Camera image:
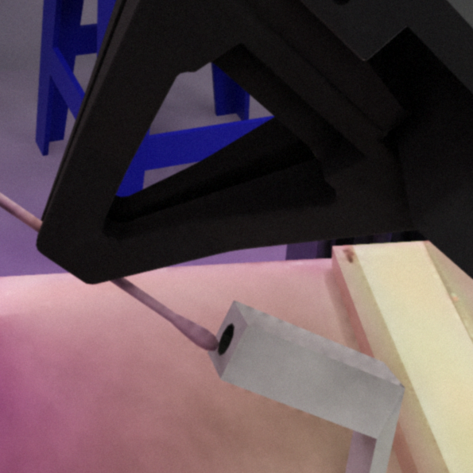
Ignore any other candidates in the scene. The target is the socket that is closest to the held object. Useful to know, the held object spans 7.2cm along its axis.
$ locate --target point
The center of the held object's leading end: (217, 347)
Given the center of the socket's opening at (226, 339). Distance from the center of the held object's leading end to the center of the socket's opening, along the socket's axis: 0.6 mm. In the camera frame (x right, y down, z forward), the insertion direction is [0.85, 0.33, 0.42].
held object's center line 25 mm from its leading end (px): (130, 287)
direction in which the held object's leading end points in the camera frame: [0.68, 0.48, 0.55]
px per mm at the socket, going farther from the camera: 1.5
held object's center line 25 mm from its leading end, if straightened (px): (113, 307)
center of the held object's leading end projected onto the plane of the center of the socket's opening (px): (219, 348)
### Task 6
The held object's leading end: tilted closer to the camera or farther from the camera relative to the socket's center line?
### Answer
farther
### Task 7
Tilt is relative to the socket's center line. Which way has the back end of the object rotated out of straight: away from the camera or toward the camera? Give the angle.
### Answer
Toward the camera, 10°
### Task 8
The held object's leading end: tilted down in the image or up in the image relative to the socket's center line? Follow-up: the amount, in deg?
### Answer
12 degrees down
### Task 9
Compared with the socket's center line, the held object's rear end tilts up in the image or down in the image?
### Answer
up
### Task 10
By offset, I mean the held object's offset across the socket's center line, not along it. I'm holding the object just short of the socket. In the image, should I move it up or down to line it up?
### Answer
up
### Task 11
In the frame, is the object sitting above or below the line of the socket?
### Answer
Below
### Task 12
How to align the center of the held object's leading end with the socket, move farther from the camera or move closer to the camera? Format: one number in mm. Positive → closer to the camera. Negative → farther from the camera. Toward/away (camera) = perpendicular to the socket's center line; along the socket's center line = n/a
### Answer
2.0
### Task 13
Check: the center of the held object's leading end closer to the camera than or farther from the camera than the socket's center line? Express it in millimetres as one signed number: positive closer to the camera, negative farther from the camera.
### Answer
-2.0
